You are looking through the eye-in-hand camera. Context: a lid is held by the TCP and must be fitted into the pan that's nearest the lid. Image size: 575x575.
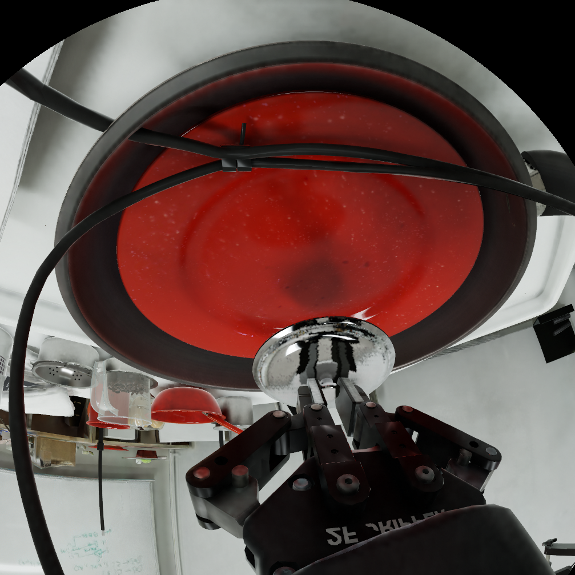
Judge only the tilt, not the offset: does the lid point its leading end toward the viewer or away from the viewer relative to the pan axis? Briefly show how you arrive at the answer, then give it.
If it were straight, the lid would be seen about 72° from end-on
It's seen about 54° from end-on
Its tail end leans 72 - 54 = 18° toward the viewer, so its leading end points away from the viewer
Answer: Away

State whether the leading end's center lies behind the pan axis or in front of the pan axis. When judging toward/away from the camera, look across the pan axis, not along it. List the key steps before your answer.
Leading end at (325, 370), pan at (315, 330)
Gap along the axis ≈ 24.7 mm
Pushed straight in, it lands at (319, 337)
Its miss has a component of 7.4 px away from the viewer
Scale that way ≈ 0.64 px/mm
Offset = 7.4 / 0.64 = 11.6 mm
Answer: Behind
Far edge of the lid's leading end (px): (329, 405)
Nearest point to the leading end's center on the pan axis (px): (320, 365)
